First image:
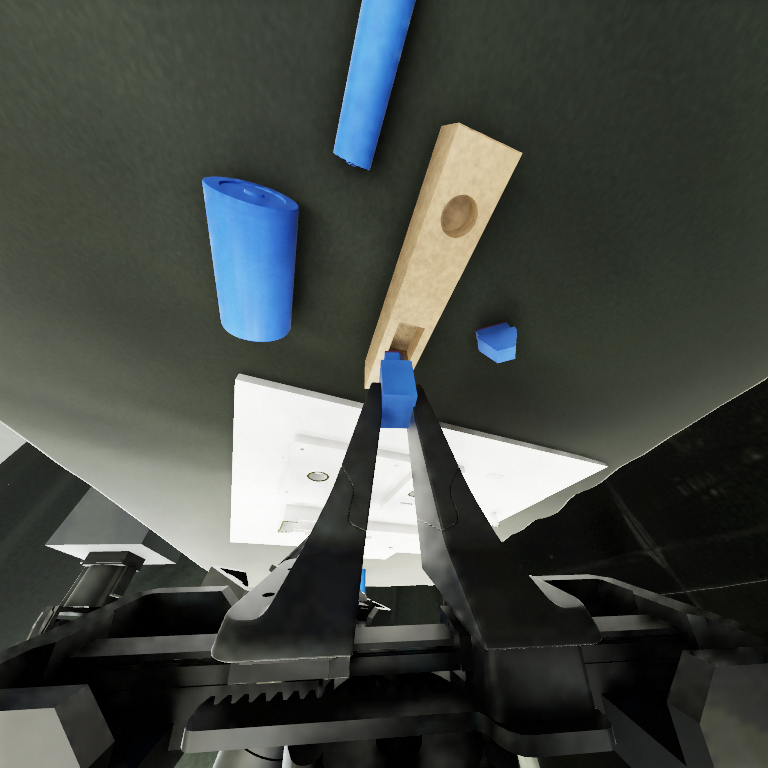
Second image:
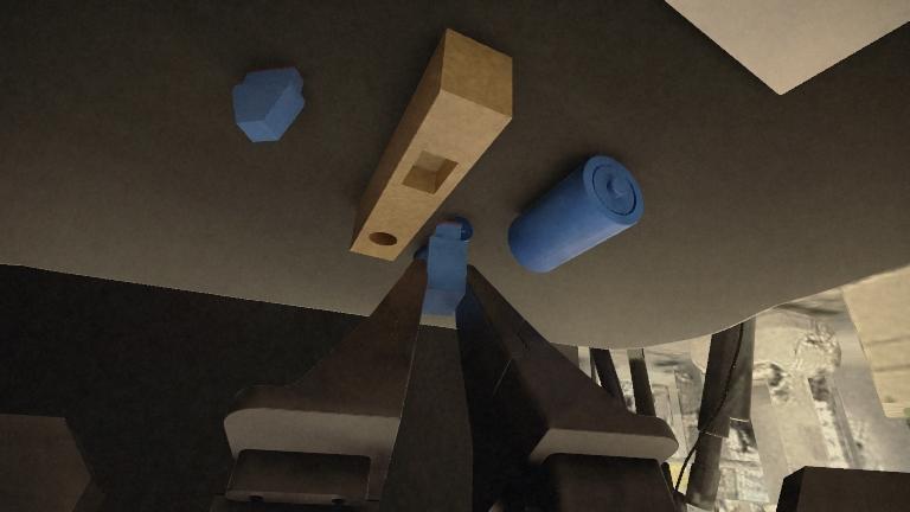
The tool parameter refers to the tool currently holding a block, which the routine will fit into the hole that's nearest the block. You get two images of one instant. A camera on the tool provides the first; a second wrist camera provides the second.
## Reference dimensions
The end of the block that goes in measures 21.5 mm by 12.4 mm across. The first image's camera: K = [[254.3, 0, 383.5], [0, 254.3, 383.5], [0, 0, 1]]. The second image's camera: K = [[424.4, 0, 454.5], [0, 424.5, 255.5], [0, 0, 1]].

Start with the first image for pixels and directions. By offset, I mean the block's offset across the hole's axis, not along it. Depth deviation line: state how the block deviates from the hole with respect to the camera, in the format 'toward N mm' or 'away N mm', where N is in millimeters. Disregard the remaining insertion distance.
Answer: toward 4.9 mm
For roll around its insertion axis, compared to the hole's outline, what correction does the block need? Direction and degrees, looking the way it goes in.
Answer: Clockwise 13.2°
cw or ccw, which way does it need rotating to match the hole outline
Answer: cw
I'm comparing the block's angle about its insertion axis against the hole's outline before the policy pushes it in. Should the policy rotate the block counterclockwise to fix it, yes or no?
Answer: No.
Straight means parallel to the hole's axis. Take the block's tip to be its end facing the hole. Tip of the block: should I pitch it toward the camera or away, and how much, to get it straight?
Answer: Away, 3.1°
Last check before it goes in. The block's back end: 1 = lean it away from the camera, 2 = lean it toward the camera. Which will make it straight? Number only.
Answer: 2
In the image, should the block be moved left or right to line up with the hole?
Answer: Right
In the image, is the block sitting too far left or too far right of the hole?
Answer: Left
